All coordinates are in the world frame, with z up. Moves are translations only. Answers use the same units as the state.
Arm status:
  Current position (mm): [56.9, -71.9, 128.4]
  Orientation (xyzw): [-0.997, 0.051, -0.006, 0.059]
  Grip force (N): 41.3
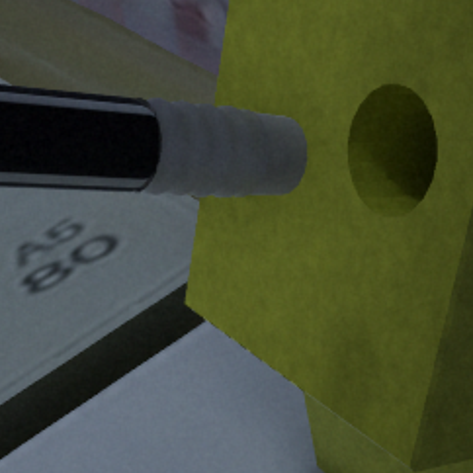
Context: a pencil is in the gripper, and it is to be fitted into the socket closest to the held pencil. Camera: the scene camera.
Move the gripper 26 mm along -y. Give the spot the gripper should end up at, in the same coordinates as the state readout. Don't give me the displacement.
[56.9, -97.9, 128.4]
